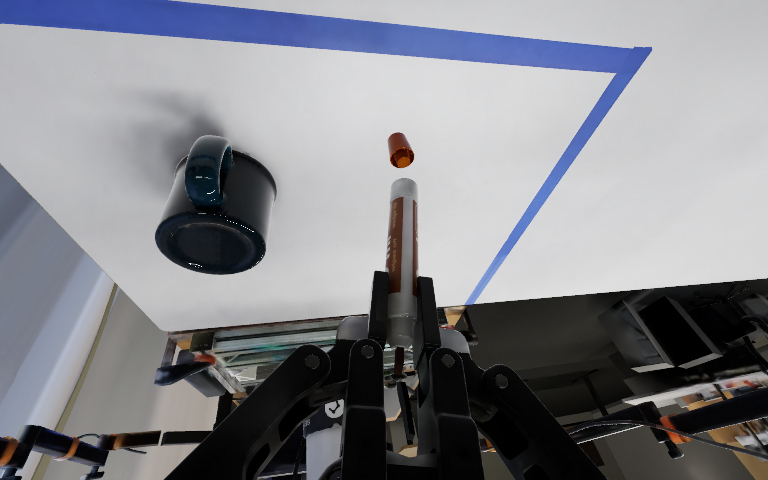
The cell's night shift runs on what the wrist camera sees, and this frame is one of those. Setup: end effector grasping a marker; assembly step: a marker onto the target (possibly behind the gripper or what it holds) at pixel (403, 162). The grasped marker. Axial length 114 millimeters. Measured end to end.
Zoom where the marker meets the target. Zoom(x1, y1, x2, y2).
zoom(330, 110, 440, 220)
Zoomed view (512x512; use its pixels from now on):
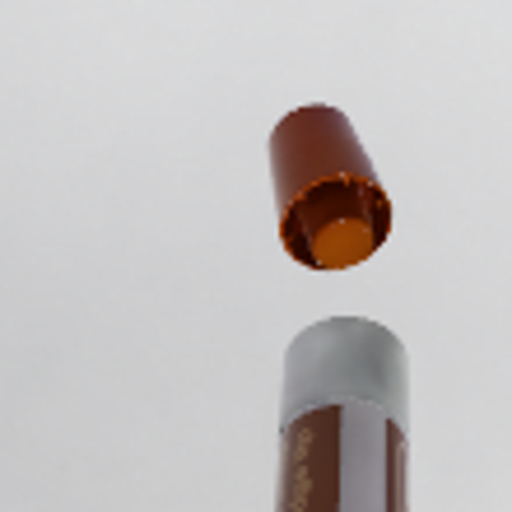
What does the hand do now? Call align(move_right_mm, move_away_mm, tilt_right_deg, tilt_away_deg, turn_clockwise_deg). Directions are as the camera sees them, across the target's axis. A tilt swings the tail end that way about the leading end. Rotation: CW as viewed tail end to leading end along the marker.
align(4.8, 5.6, 12, 4, 0)
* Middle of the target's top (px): (343,245)
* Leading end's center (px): (346,365)
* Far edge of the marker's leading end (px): (360,411)
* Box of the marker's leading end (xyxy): [282, 314, 410, 412]
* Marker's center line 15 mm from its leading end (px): (343,440)
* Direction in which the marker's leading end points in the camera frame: [0.06, -0.77, 0.64]
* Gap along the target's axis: 31.8 mm
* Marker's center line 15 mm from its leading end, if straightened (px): (369,440)
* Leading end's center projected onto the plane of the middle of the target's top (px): (304,227)
